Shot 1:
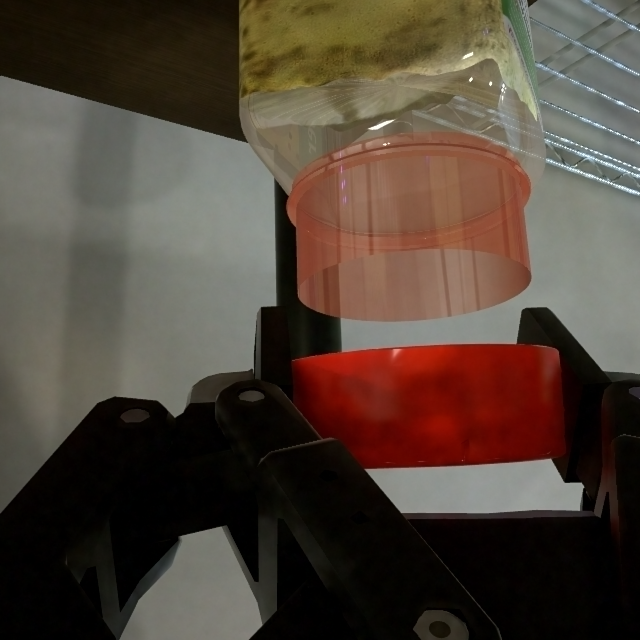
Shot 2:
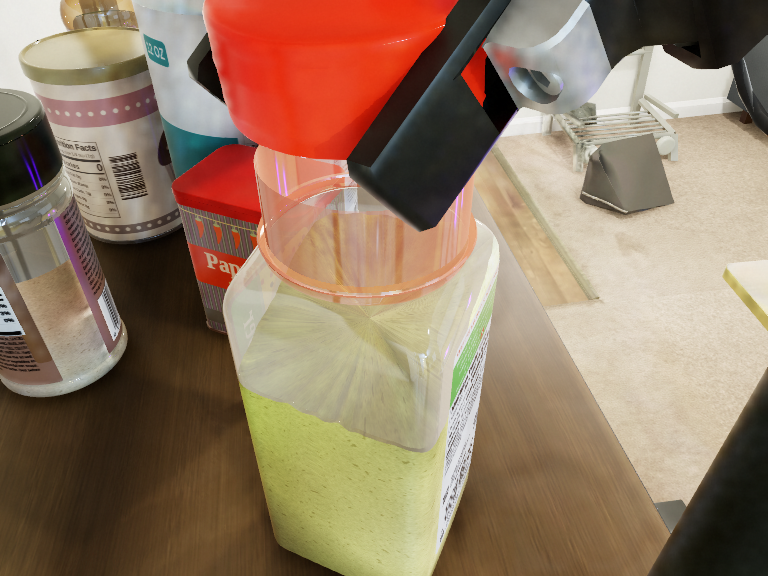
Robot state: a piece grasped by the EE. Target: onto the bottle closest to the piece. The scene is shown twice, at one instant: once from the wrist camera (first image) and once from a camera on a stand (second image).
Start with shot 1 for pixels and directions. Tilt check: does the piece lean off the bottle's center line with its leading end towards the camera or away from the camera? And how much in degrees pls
7° towards
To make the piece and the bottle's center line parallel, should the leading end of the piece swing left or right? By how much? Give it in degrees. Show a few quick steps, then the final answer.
Leading end at (417, 360)
20 mm back along its center line: (423, 459)
If it were straight, that would be at (424, 459)
The difference has a component of 0.7 px left
At about 5.09 px/mm, that's 0.7 / 5.09 = 0.1 mm
Its back end leans asin(0.1 / 20) = 0° that way
So: 0°
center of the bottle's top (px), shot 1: (407, 209)
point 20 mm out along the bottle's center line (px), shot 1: (413, 298)
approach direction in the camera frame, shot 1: [-0.03, -0.96, 0.27]
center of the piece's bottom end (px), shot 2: (364, 85)
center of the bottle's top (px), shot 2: (367, 222)
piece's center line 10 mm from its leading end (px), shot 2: (358, 36)
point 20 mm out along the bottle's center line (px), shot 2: (365, 145)
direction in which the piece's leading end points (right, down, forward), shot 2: [0.09, 0.71, 0.70]
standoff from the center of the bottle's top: 33.3 mm
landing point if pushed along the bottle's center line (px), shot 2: (367, 222)
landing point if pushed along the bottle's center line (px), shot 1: (406, 209)
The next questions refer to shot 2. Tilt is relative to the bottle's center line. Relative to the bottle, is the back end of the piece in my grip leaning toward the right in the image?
No
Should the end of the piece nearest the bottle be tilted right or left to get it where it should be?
left
